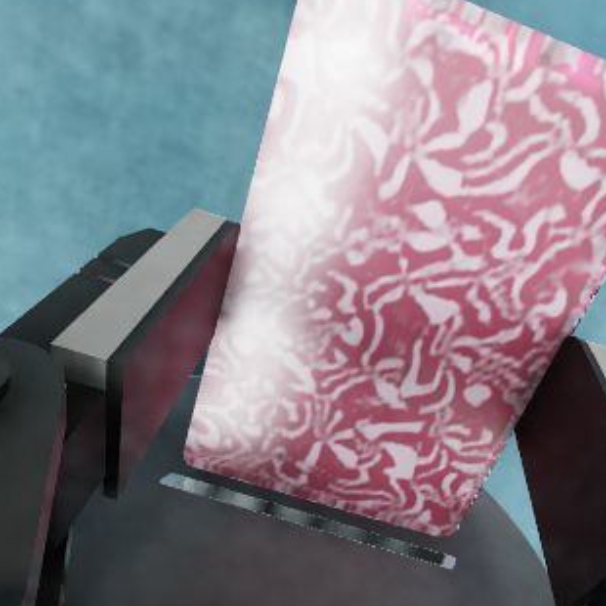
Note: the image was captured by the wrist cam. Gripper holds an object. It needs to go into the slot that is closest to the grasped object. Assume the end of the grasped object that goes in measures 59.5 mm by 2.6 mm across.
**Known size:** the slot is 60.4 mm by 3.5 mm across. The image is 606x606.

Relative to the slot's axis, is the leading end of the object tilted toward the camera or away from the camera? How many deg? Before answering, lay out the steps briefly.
If it were straight, the object would be seen about 51° from end-on
It's seen about 47° from end-on
Its back end leans 51 - 47 = 4° toward the camera, so its leading end points away from the camera
Final answer: away, 4°
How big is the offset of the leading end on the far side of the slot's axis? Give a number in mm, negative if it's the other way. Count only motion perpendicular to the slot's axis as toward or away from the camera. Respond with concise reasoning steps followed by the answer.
Leading end at (322, 503), slot at (315, 522)
Gap along the axis ≈ 5.0 mm
Pushed straight in, it lands at (314, 522)
Its miss has a component of 0.4 px toward the camera
Scale that way ≈ 3.38 px/mm
Offset = 0.4 / 3.38 = 0.1 mm
Final answer: -0.1
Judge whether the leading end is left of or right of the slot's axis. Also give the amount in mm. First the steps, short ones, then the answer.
Leading end at (322, 503), slot at (315, 522)
Gap along the axis ≈ 5.0 mm
Pushed straight in, it lands at (314, 522)
Its miss has a component of 1.1 px left
Scale that way ≈ 4.75 px/mm
Offset = 1.1 / 4.75 = 0.2 mm
Final answer: left, 0.2 mm
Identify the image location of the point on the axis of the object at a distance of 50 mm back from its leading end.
(414, 290)
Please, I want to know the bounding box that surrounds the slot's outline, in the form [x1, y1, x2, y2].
[171, 474, 447, 567]
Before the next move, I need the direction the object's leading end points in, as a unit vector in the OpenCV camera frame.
[-0.35, 0.87, 0.36]
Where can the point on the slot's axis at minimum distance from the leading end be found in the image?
(323, 503)
